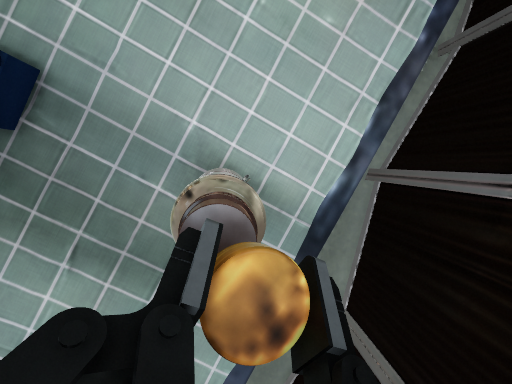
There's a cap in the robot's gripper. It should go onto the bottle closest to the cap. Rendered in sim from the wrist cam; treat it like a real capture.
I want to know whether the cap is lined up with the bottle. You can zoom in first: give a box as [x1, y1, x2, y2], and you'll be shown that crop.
[100, 144, 340, 384]
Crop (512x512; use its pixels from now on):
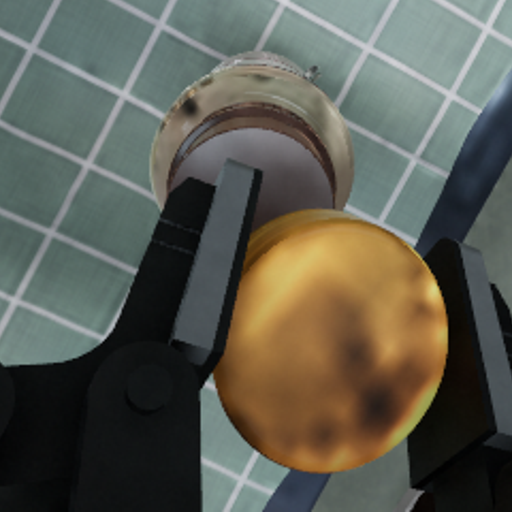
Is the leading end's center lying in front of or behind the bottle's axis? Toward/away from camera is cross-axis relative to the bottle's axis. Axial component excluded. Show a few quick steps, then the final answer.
Leading end at (314, 317), bottle at (251, 210)
Gap along the axis ≈ 13.5 mm
Pushed straight on, it lands at (309, 285)
Its miss has a component of 79.7 px away from the viewer
Scale that way ≈ 4.68 px/mm
Offset = 79.7 / 4.68 = 17.0 mm
Answer: behind
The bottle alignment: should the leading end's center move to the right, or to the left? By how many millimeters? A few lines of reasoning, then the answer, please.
Leading end at (314, 317), bottle at (251, 210)
Gap along the axis ≈ 13.5 mm
Pushed straight on, it lands at (309, 285)
Its miss has a component of 54.3 px to the right
Scale that way ≈ 4.89 px/mm
Offset = 54.3 / 4.89 = 11.1 mm
Answer: left, 11.1 mm
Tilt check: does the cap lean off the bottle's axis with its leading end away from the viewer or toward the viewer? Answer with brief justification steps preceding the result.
Leading end at (314, 317)
10 mm back along its center line: (328, 333)
If it were straight, that would be at (319, 346)
The difference has a component of 10.9 px toward the viewer
At about 5.64 px/mm, that's 10.9 / 5.64 = 1.9 mm
Its tail end leans asin(1.9 / 10) = 11° that way, so its leading end points away from the viewer
Answer: away
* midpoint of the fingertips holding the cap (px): (335, 255)
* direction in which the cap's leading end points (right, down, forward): [-0.27, 0.09, 0.96]
